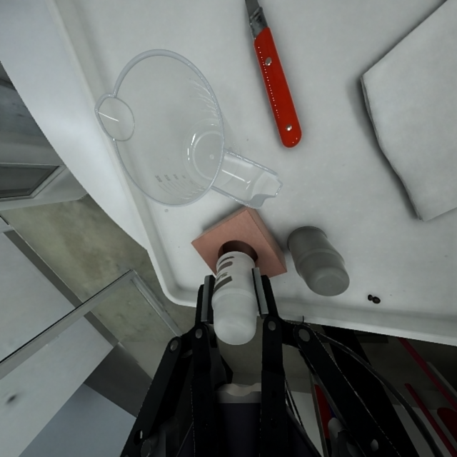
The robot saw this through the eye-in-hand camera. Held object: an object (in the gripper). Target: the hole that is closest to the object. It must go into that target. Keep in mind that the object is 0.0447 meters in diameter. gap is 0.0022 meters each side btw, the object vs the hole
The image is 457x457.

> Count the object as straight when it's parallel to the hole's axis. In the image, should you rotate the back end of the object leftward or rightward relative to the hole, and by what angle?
Leftward, 12°
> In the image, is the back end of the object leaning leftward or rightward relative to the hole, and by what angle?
Rightward, 12°
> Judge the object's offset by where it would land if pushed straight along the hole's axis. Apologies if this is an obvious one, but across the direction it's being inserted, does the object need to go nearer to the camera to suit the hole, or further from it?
nearer
